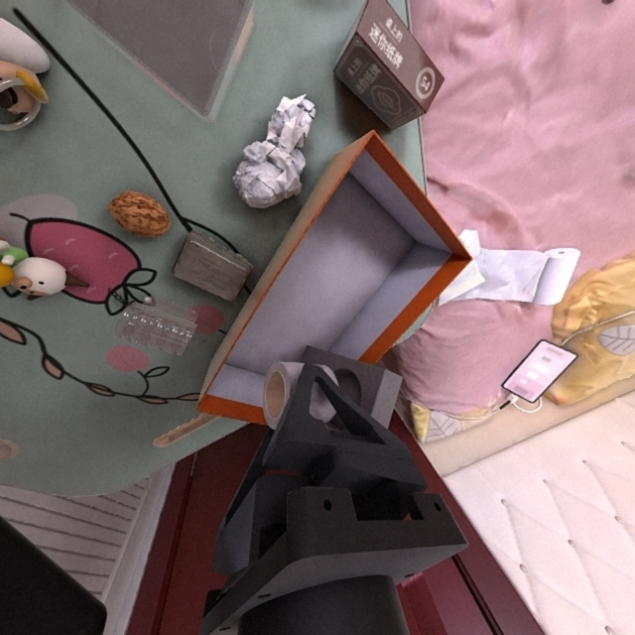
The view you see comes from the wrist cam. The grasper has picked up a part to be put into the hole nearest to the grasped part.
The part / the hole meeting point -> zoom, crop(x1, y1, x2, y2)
crop(260, 310, 390, 440)
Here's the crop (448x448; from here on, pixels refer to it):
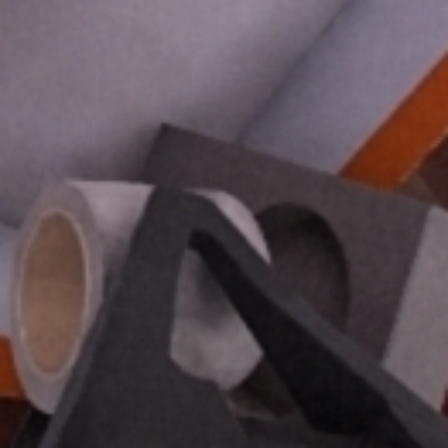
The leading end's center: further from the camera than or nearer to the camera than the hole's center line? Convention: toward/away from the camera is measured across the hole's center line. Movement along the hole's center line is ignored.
further
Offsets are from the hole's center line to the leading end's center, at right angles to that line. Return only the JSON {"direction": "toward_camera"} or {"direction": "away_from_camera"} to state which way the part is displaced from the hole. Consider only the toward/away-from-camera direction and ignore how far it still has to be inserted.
{"direction": "away_from_camera"}
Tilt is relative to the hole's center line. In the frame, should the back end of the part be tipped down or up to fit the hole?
up
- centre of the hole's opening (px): [270, 303]
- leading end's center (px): [212, 286]
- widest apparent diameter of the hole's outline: 218 px
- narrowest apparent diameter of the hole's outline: 140 px
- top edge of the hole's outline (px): [294, 202]
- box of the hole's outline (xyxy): [206, 202, 349, 419]
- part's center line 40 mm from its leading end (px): [62, 290]
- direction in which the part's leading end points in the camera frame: [0.80, 0.19, 0.56]
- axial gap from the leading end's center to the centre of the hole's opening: 17 mm
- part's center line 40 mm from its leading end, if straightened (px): [71, 242]
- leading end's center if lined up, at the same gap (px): [220, 287]
